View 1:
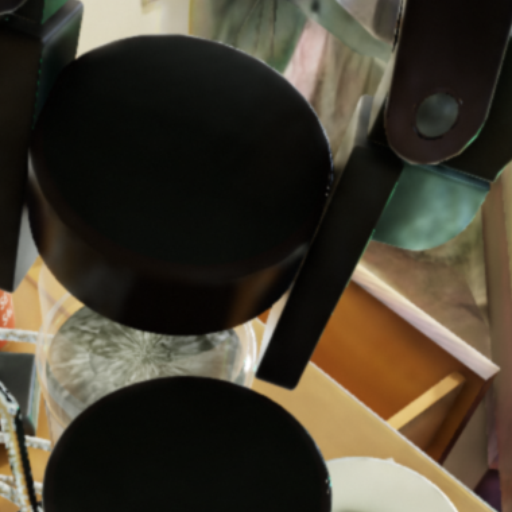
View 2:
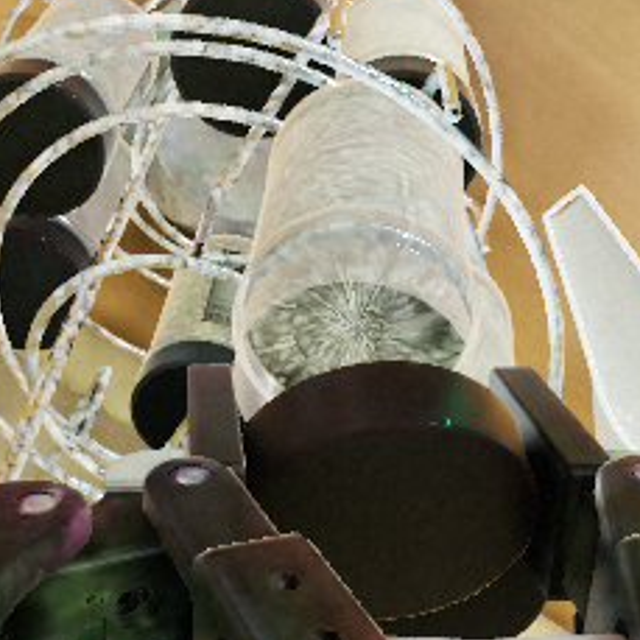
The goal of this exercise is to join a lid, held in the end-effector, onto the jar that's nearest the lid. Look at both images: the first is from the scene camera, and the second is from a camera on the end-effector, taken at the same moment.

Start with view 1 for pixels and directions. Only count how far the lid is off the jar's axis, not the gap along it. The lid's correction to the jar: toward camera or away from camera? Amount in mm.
Away from camera, 4 mm.

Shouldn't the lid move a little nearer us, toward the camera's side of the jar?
No
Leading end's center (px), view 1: (168,216)
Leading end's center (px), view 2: (372,468)

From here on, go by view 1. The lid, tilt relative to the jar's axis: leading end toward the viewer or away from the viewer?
Away

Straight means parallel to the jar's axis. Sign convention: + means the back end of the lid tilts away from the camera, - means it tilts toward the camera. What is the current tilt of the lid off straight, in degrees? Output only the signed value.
-8.4
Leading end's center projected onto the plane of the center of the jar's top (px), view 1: (161,358)
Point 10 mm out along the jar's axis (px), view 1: (147,300)
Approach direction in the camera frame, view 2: [0.14, -0.57, 0.81]
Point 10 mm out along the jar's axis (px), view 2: (352,370)
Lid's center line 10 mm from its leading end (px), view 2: (382,518)
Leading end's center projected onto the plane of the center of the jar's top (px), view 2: (375,356)
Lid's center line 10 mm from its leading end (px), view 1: (181,163)

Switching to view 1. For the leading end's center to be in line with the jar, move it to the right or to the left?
Left

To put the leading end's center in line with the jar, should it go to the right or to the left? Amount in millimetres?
Left, 3 mm

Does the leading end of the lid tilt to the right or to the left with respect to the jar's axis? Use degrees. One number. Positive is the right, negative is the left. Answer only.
-7.9
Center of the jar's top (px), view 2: (354,338)
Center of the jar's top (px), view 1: (145,341)
